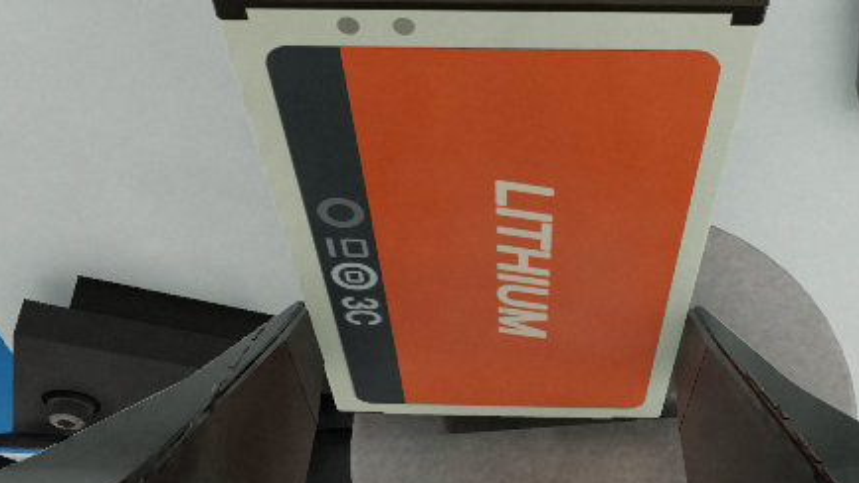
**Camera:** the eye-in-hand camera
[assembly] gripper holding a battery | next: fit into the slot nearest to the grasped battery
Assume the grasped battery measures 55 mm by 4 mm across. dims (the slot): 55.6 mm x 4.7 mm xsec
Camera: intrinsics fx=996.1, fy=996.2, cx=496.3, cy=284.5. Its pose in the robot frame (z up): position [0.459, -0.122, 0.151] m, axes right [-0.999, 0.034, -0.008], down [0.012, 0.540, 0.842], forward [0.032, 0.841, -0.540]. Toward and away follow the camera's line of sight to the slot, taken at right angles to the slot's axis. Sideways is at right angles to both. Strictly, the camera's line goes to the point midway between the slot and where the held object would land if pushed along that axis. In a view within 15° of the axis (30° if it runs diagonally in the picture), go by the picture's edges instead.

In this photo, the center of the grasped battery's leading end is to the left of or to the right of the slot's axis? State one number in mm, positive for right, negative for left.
-13.7
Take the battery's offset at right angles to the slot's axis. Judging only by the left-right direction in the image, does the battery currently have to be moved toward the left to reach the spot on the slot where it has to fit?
No
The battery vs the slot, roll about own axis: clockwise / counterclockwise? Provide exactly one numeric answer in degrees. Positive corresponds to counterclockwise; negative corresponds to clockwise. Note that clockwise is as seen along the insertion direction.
0
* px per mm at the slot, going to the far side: 5.2
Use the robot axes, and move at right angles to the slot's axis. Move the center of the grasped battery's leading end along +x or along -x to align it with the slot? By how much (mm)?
-x, 14.2 mm
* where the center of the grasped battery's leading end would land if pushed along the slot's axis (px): (508, 423)
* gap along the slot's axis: 7.3 mm
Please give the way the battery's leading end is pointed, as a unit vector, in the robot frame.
[0.02, 1.00, 0.04]
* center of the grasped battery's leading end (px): (498, 405)
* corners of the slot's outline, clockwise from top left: (436, 411), (751, 386), (754, 411), (435, 435)
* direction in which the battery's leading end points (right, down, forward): [0.01, 0.57, 0.82]
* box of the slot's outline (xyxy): [435, 386, 754, 435]
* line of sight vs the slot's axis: 27°
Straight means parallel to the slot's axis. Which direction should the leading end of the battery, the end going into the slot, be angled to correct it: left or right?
right
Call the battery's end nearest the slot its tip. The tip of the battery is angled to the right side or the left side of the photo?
It is angled to the left side.
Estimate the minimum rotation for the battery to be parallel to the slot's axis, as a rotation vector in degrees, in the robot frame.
[-2, 0, 13]
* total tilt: 13°
